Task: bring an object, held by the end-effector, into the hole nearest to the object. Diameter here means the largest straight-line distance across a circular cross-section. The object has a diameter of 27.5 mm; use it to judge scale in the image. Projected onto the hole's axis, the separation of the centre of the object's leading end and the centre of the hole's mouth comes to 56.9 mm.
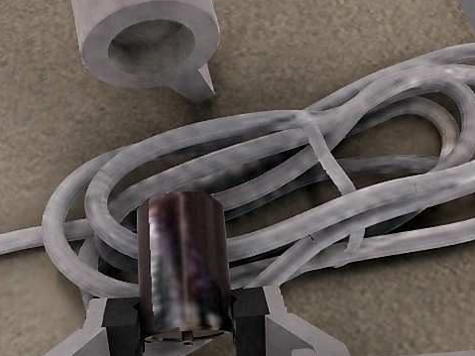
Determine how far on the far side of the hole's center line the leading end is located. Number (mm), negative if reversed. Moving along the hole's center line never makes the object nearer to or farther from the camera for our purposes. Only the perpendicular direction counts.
5
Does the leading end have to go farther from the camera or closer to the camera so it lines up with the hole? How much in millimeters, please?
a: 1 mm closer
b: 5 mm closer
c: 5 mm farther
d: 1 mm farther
b
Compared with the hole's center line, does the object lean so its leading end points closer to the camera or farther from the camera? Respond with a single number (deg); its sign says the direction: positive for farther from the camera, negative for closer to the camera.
0
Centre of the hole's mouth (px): [152, 49]
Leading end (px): [180, 205]
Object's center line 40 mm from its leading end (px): [187, 333]
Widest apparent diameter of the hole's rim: 88 px
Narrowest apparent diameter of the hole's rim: 54 px
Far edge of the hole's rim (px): [157, 73]
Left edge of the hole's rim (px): [108, 58]
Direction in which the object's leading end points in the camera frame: [-0.07, -0.93, 0.37]
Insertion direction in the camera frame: [-0.22, -0.91, 0.36]
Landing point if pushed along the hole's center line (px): [148, 58]
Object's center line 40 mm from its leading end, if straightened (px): [207, 330]
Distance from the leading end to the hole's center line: 5 mm
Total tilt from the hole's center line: 8 degrees
